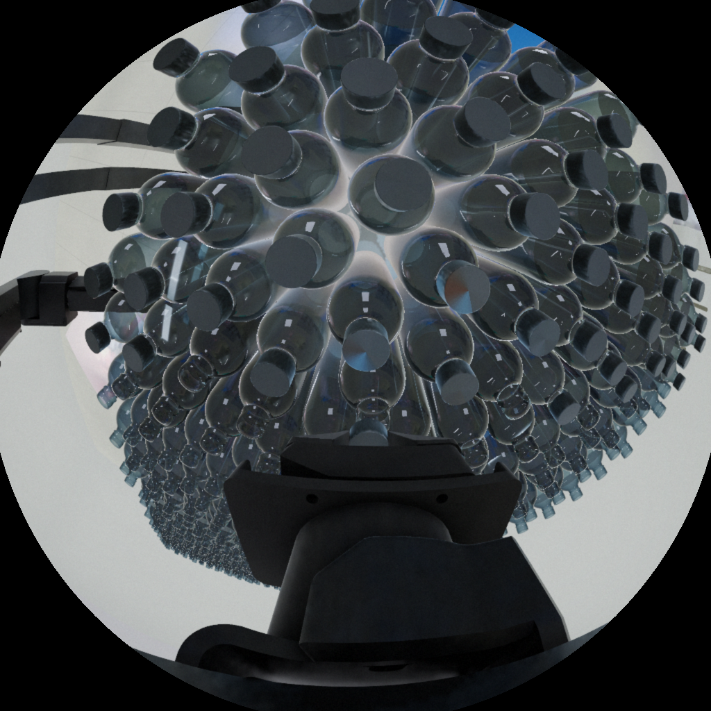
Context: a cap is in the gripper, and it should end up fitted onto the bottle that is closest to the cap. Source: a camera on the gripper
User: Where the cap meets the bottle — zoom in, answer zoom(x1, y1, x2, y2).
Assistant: zoom(310, 370, 410, 470)
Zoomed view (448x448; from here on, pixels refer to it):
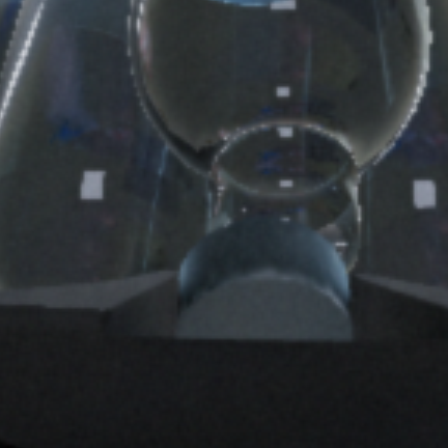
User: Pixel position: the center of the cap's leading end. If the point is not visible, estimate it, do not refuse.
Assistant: [262, 288]
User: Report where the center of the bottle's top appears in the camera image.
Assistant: [285, 250]
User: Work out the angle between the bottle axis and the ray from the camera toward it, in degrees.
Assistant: 46°
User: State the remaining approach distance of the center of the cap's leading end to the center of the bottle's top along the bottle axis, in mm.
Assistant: 4.9 mm
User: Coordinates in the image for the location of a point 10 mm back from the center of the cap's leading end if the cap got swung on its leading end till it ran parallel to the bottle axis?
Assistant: [262, 335]
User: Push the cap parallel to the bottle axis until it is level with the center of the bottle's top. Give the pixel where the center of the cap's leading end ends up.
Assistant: [262, 267]
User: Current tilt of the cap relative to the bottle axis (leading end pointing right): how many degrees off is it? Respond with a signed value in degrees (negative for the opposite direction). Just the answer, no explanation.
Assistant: -1
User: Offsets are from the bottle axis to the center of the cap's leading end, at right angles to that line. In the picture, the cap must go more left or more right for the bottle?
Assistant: More right
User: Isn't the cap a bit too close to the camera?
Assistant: No
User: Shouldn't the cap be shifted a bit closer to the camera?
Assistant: Yes
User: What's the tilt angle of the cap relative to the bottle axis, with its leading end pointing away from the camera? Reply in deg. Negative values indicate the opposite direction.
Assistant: 14
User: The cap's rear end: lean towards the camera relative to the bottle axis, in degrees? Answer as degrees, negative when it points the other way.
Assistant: 14
